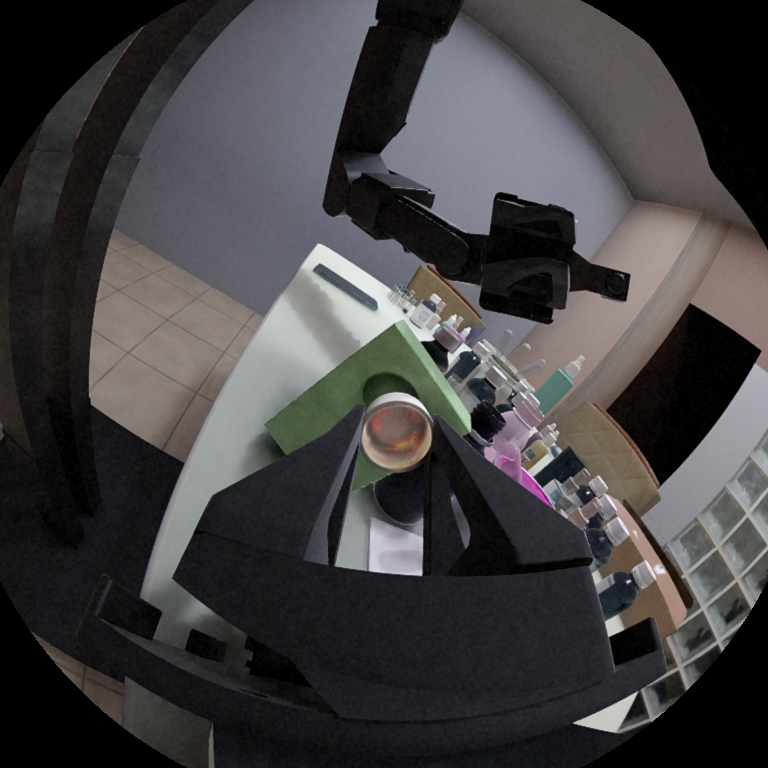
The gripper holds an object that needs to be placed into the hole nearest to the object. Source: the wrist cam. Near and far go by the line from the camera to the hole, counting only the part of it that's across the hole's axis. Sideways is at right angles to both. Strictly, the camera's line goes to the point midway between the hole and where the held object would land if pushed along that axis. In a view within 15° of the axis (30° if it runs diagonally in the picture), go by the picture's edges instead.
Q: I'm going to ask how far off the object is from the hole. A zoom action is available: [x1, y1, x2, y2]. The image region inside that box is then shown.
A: [310, 330, 480, 500]
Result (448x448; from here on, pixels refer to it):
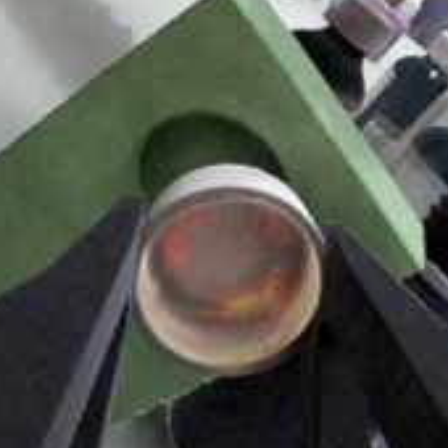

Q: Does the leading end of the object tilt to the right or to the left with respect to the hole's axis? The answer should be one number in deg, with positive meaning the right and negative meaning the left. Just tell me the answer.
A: -10.0

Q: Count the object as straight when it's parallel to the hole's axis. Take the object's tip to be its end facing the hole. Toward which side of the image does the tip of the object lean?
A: Left

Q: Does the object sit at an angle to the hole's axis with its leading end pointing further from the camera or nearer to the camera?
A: further

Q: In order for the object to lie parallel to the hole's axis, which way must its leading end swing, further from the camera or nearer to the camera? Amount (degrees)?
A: nearer, 10.3 degrees

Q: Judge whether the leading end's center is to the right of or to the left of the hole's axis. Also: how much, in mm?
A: right, 8.0 mm

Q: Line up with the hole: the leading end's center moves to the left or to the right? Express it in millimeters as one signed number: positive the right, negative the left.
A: -8.0
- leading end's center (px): (226, 247)
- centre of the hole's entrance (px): (203, 194)
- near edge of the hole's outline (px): (245, 125)
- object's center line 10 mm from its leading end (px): (228, 270)
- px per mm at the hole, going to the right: 5.5
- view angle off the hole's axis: 24.7 degrees
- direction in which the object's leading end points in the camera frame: [0.02, -0.22, 0.98]
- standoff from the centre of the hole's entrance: 17.3 mm
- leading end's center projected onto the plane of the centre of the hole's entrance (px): (247, 208)
